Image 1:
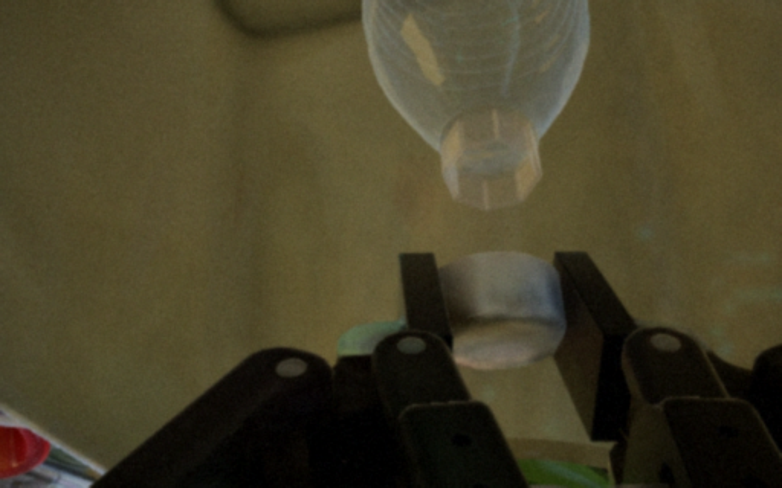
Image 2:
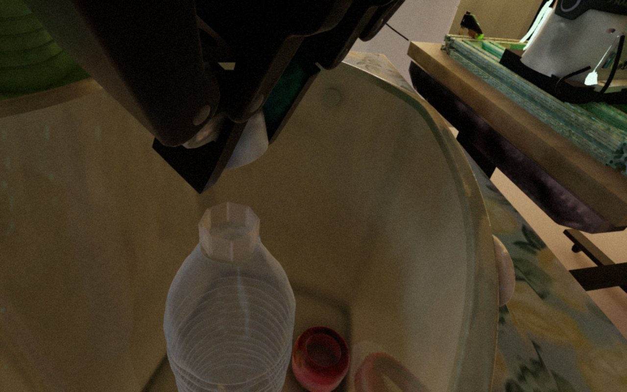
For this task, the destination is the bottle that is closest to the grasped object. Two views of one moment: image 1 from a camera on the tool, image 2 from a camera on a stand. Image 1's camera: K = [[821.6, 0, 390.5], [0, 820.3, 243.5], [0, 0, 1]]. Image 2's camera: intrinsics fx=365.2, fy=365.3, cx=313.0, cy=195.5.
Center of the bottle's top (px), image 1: [491, 175]
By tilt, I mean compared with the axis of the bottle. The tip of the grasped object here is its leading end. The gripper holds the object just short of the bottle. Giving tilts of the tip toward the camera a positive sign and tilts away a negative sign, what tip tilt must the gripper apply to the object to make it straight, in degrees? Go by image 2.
-6.4°
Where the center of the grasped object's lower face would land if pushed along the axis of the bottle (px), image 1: [483, 183]
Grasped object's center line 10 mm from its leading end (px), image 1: [496, 326]
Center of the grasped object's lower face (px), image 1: [492, 282]
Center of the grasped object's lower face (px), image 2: [227, 150]
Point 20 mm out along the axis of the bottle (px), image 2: [229, 180]
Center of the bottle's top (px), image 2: [229, 221]
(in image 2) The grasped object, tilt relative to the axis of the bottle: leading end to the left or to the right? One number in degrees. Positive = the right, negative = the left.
10.9
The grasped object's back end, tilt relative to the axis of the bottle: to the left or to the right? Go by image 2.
Left
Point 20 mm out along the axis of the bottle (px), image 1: [498, 238]
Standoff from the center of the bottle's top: 30.3 mm
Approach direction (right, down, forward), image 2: [-0.14, 0.76, 0.63]
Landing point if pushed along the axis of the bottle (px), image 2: [227, 215]
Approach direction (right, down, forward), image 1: [0.01, -0.73, 0.68]
